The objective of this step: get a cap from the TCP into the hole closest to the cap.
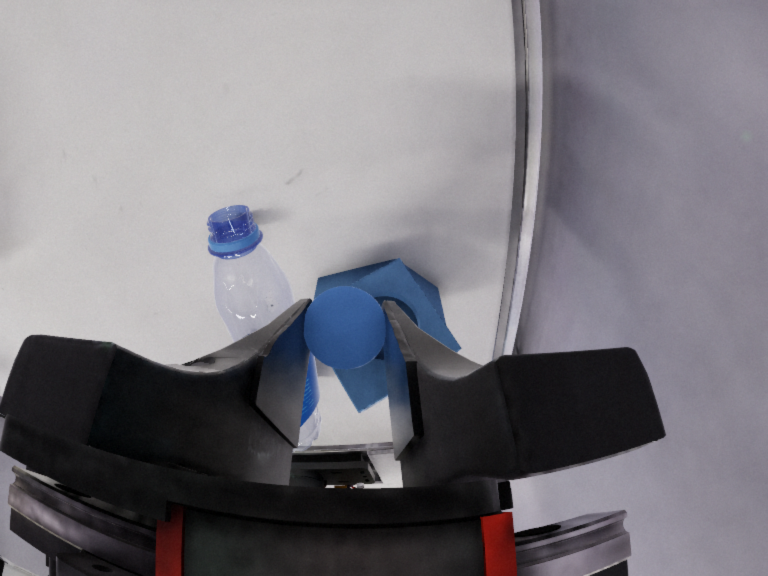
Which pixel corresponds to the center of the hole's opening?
(384,324)

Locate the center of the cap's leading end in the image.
(346,329)

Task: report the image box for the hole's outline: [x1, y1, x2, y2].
[348, 291, 419, 359]

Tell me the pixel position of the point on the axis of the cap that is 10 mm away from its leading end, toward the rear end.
(344,327)

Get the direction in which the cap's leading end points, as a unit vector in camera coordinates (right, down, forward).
[-0.01, 0.19, 0.98]

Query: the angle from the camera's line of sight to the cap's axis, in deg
6.8

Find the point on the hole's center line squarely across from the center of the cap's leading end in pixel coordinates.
(385,303)

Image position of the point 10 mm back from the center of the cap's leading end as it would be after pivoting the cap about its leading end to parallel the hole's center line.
(344,322)

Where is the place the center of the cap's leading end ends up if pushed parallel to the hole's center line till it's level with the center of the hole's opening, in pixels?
(352,345)

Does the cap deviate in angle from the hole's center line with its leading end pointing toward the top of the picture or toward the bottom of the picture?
up

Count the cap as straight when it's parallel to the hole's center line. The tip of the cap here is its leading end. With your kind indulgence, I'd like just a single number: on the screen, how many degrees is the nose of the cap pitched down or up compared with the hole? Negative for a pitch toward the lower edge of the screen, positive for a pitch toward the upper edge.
+10.6°

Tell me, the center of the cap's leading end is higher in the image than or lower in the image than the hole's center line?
lower

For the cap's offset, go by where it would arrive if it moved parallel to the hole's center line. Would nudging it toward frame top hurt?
No

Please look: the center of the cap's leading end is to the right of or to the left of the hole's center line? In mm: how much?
15.9 mm left
